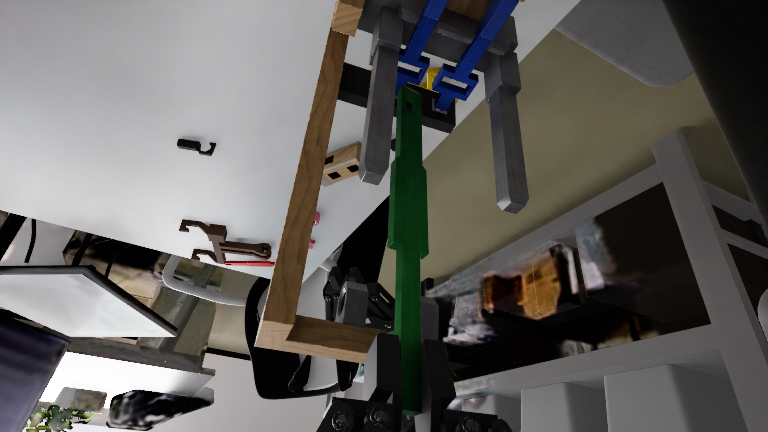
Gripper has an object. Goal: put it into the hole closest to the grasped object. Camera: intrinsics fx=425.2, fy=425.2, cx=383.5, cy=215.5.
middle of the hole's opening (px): [405, 69]
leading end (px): [409, 89]
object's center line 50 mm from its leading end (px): [408, 155]
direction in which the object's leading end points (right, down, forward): [0.04, -0.79, 0.61]
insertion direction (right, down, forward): [0.08, -0.85, 0.53]
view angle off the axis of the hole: 39°
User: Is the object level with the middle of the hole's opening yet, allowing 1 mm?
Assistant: no
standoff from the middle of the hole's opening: 18 mm
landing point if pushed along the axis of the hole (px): [410, 66]
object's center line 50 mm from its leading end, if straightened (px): [404, 163]
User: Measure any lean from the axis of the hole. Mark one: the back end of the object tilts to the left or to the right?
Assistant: right
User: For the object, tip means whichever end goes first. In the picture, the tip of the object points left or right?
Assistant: left
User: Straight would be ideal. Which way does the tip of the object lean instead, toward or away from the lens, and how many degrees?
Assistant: Away from the lens, 6°
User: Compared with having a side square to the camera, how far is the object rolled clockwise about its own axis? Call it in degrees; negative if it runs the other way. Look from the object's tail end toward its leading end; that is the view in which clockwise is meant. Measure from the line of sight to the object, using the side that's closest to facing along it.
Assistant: 31
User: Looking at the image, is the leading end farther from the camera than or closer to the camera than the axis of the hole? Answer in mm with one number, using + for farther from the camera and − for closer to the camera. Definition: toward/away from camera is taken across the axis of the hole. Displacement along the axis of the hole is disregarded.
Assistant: -2
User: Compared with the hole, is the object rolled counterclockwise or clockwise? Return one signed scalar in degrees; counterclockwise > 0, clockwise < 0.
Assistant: -10
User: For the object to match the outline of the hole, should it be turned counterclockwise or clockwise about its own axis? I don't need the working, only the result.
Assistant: counterclockwise
